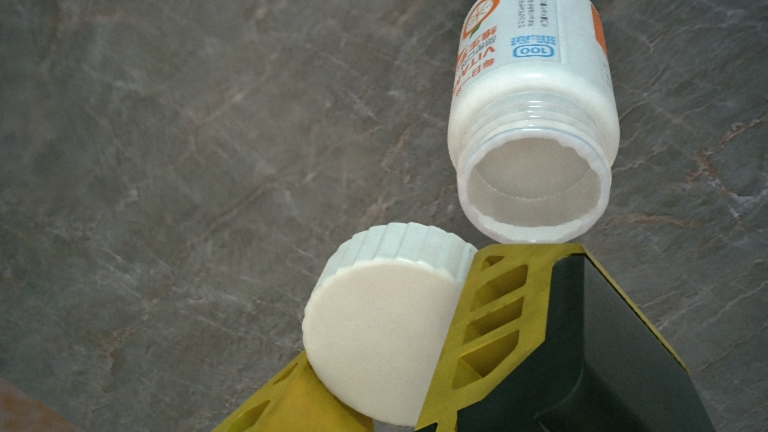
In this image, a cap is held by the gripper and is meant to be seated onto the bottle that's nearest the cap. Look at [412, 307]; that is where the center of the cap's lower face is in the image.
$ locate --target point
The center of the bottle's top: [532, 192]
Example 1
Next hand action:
Tilt the cap's tail end 4° to the right and 12° away from the viewer, pivoting on its leading end. Move the cap 25.1 mm to the right and 7.8 mm toward the viewer. Then slide it straight on.

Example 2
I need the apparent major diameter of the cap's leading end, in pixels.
194

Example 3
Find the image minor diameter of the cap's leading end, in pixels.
158

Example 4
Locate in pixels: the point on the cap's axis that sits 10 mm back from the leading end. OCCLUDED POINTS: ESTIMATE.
[404, 334]

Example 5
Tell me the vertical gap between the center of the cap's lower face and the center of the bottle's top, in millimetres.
33.4

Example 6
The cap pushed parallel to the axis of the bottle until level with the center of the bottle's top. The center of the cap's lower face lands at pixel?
[427, 210]

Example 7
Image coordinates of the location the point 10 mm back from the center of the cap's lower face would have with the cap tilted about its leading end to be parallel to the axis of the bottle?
[407, 342]
